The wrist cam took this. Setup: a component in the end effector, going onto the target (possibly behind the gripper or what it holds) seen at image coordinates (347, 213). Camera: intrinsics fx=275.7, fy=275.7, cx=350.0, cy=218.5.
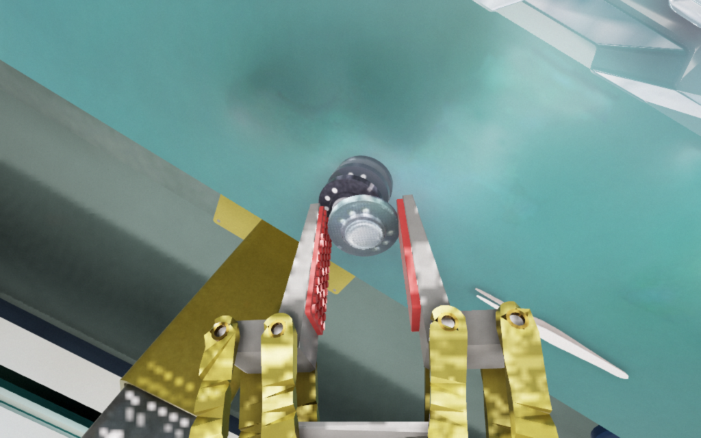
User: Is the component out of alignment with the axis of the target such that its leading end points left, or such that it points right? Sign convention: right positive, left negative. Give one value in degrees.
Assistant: -11
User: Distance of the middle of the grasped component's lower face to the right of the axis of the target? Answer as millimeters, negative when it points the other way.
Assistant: 9.8
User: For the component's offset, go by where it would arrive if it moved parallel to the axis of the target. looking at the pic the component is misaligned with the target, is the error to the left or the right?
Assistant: to the right
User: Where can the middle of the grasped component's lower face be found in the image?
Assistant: (363, 224)
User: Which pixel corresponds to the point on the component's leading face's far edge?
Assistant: (352, 248)
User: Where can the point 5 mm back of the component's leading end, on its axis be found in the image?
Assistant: (363, 230)
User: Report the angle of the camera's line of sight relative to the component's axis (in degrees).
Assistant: 38°
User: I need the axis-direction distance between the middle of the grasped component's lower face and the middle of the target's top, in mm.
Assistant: 3.9 mm
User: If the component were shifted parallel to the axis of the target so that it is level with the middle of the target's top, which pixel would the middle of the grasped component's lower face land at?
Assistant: (365, 220)
